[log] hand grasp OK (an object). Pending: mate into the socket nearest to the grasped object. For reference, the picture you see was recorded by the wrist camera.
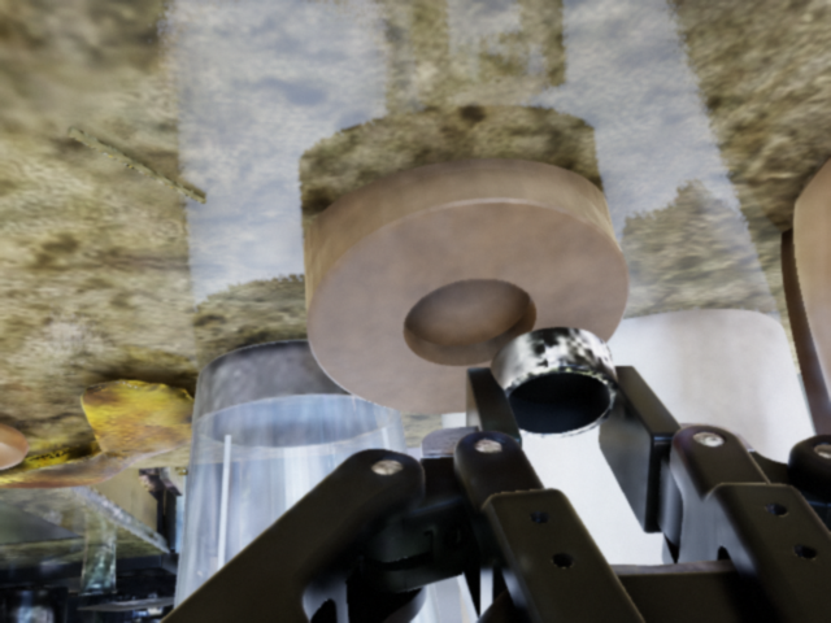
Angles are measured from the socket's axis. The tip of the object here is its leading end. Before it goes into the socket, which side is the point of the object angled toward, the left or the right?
It's angled toward the right.

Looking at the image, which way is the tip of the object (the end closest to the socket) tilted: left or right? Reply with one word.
right

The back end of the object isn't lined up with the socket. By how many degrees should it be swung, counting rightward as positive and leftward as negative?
+4.9°

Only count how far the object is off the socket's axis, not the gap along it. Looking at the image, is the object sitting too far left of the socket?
No

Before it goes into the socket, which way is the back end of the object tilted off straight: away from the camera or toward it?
The back end is tilted 2.5° toward the camera.

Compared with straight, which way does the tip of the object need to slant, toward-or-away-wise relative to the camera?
Toward the camera

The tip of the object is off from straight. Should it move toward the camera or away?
toward
